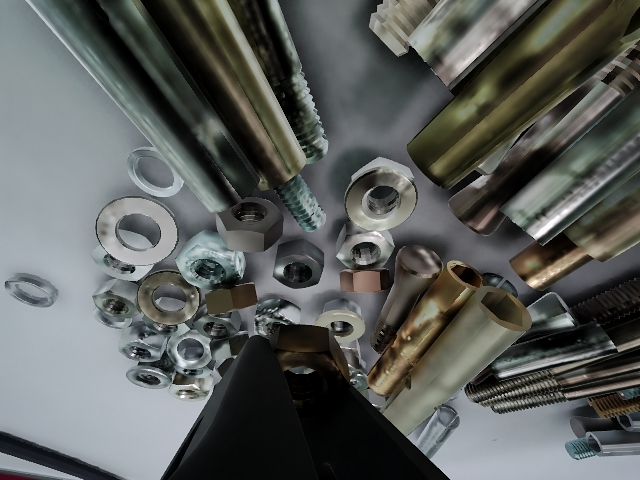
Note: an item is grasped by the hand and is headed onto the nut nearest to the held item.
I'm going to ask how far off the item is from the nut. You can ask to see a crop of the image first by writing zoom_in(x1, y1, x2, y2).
zoom_in(180, 180, 430, 430)
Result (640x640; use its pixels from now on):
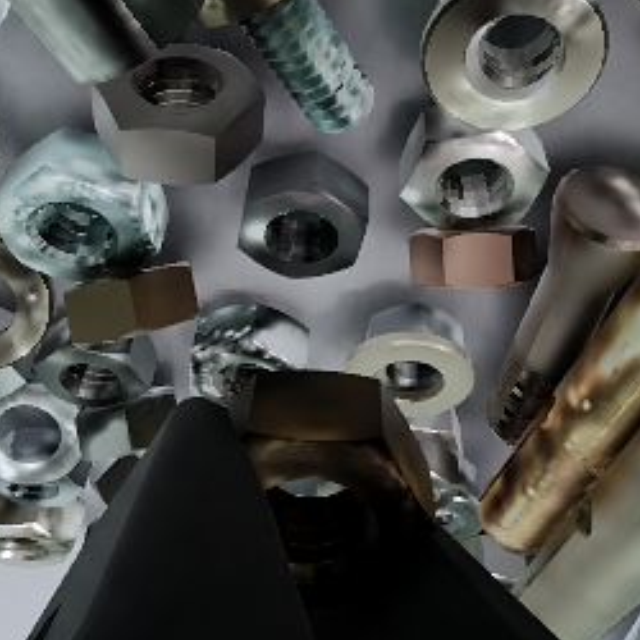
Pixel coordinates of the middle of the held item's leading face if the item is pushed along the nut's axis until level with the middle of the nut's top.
(326, 219)
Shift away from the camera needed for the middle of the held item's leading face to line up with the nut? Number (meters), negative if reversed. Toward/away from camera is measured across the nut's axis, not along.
0.0028
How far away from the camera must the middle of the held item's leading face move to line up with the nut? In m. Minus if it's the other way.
0.0028
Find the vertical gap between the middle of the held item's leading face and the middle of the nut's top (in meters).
0.0244
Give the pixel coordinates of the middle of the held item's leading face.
(313, 450)
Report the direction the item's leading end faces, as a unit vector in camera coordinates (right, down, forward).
[-0.02, -0.37, 0.93]
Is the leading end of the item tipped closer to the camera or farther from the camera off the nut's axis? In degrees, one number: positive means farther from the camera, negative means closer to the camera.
18
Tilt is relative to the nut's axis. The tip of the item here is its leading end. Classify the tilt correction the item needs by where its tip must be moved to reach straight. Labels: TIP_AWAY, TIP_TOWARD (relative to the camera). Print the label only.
TIP_TOWARD
